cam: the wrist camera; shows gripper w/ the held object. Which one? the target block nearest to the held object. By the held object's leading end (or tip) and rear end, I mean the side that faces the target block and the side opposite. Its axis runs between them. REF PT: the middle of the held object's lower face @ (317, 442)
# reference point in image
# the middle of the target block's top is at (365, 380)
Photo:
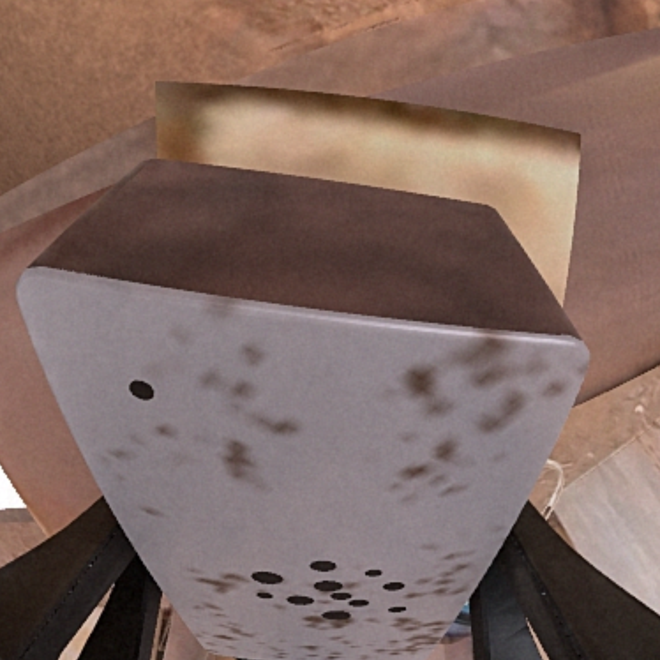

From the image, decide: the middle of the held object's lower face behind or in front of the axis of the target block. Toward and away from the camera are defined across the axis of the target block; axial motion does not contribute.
Behind

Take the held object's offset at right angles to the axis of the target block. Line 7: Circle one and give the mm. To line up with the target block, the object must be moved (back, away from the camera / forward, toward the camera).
Forward, toward the camera, 6.7 mm

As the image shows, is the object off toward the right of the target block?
No

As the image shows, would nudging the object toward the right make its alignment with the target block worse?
No

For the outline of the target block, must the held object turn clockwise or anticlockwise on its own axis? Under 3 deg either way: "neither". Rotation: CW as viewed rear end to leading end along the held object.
neither

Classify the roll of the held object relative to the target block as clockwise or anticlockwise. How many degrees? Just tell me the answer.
1 deg clockwise

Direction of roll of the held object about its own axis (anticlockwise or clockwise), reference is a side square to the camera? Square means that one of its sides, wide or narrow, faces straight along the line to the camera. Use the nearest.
Anticlockwise

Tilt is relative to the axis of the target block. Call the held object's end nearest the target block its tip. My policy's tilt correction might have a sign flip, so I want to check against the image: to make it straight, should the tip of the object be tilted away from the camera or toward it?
The tip should be tilted away from the camera.

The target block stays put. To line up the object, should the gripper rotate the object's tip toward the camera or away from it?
Rotate the tip 13° away from the camera.

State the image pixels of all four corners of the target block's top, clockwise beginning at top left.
(154, 87), (582, 98), (502, 553), (205, 553)

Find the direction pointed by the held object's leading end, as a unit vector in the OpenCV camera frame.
[0.02, -0.46, 0.89]

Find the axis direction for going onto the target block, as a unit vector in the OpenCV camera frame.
[0.01, -0.24, 0.97]

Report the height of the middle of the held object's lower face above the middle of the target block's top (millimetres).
16.6

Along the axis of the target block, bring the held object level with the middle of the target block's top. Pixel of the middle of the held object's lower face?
(320, 403)

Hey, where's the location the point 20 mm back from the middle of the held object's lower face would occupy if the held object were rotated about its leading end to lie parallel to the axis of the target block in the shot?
(313, 502)
